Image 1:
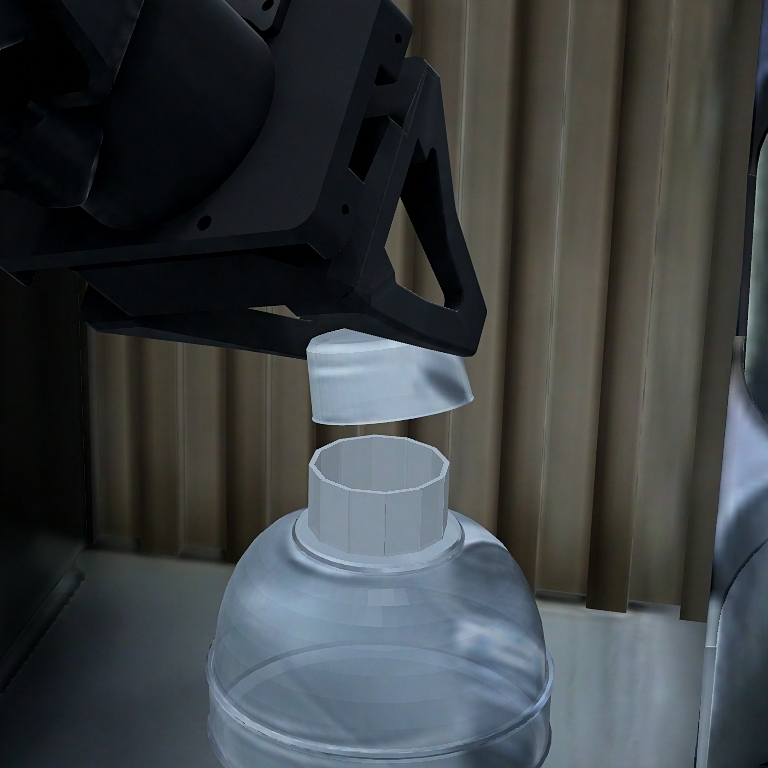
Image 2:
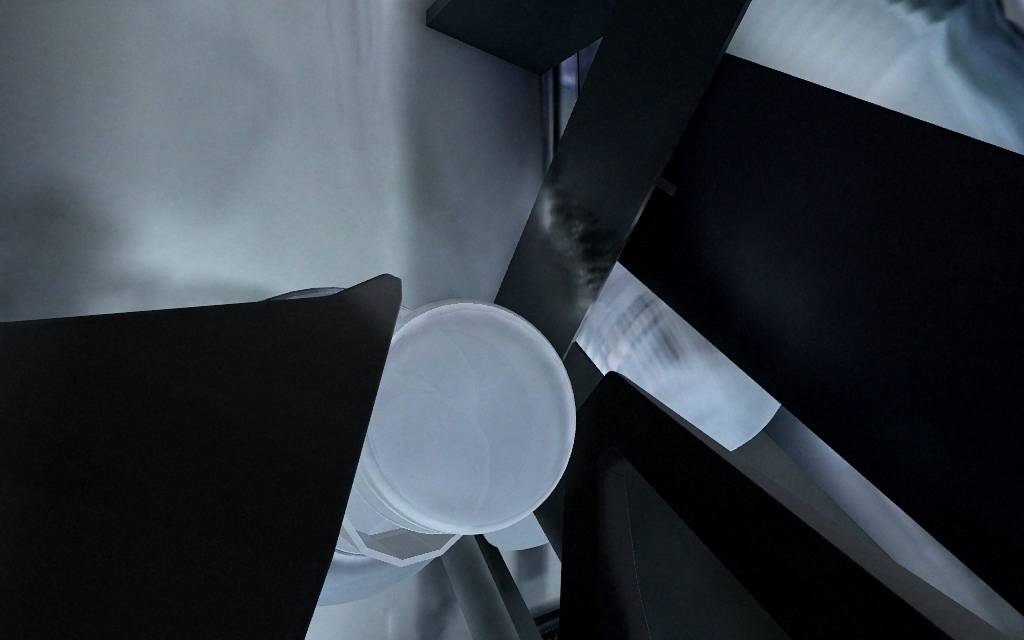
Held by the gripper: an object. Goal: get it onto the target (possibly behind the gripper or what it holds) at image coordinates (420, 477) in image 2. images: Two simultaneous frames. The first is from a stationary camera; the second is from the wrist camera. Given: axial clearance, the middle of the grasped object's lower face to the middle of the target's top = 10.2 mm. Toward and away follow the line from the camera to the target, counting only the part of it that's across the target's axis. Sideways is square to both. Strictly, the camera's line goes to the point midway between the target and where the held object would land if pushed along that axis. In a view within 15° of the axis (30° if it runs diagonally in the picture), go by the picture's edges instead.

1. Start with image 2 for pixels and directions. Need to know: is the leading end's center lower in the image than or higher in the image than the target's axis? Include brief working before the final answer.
Leading end at (447, 420), target at (420, 477)
Gap along the axis ≈ 10.2 mm
Pushed straight on, it lands at (424, 414)
Its miss has a component of 60.4 px up in the image
Scale that way ≈ 4.85 px/mm
Offset = 60.4 / 4.85 = 12.5 mm
=> higher
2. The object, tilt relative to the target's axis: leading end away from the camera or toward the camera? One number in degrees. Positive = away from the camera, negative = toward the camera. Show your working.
Leading end at (447, 420)
20 mm back along its center line: (482, 411)
If it were straight, that would be at (504, 434)
The difference has a component of 25.6 px toward the camera
At about 4.91 px/mm, that's 25.6 / 4.91 = 5.2 mm
Its rear end leans asin(5.2 / 20) = 15° that way, so its leading end points away from the camera
=> 15
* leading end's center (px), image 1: (392, 407)
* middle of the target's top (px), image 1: (379, 463)
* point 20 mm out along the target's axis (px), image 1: (381, 391)
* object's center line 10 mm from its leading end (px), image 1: (387, 370)
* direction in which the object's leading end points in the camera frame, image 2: [-0.40, 0.24, 0.89]
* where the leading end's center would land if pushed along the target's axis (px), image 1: (392, 443)
